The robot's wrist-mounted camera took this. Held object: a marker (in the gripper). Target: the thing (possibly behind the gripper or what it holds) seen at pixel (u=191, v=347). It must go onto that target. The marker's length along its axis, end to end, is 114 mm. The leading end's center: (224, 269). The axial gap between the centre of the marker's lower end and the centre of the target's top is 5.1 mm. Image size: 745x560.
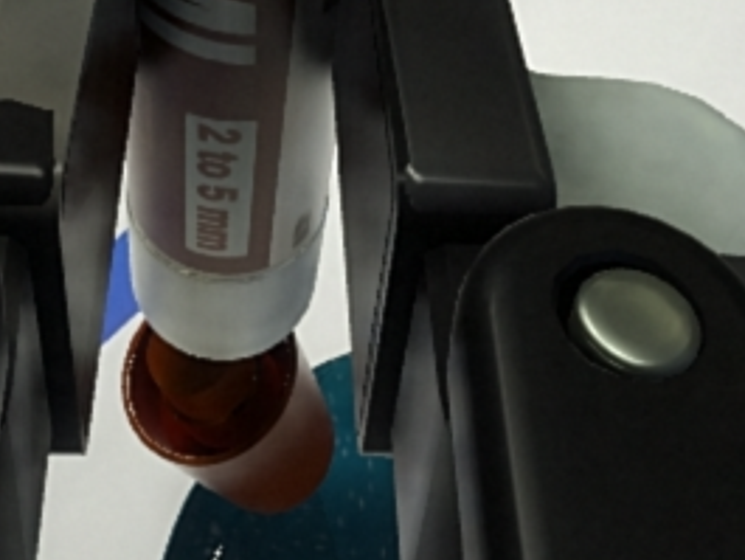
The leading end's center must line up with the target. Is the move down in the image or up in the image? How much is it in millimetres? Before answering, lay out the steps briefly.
Leading end at (224, 269), target at (191, 347)
Gap along the axis ≈ 5.1 mm
Pushed straight on, it lands at (239, 291)
Its miss has a component of 49.9 px up in the image
Scale that way ≈ 9.94 px/mm
Offset = 49.9 / 9.94 = 5.0 mm
Answer: 5.0 mm down
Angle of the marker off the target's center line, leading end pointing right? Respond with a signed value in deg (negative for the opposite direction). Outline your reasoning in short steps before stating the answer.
Leading end at (224, 269)
30 mm back along its center line: (231, 100)
If it were straight, that would be at (108, 108)
The difference has a component of 118.1 px right
At about 11.92 px/mm, that's 118.1 / 11.92 = 9.9 mm
Its rear end leans asin(9.9 / 30) = 19° that way, so its leading end points left
Answer: -19
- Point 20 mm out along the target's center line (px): (115, 257)
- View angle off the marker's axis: 25°
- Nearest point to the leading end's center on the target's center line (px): (173, 326)
